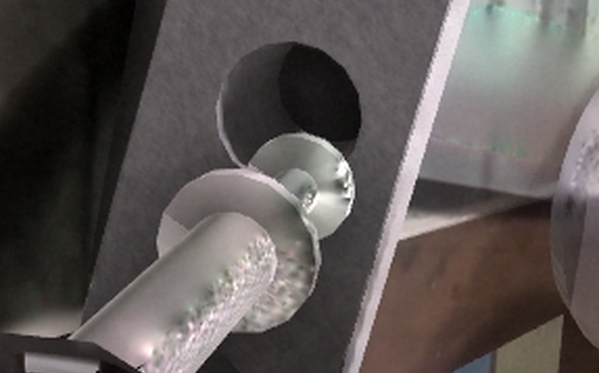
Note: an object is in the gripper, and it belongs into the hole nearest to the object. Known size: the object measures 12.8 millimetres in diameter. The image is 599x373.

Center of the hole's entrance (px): (287, 115)
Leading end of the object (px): (301, 185)
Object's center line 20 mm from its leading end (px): (228, 259)
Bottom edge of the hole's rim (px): (287, 188)
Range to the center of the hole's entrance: 11.9 cm
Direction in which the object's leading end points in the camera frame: [0.35, -0.19, 0.92]
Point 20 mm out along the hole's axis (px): (243, 143)
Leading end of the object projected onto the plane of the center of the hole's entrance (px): (309, 176)
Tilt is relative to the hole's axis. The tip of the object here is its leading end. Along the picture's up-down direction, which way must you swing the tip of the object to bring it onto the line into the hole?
Downward
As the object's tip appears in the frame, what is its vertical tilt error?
Tip tilted up
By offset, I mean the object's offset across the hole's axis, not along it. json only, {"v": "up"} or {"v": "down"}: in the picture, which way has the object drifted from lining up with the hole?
{"v": "down"}
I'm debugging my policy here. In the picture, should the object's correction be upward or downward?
Upward
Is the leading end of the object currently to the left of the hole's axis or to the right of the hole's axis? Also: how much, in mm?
2.2 mm right
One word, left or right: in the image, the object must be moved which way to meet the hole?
left
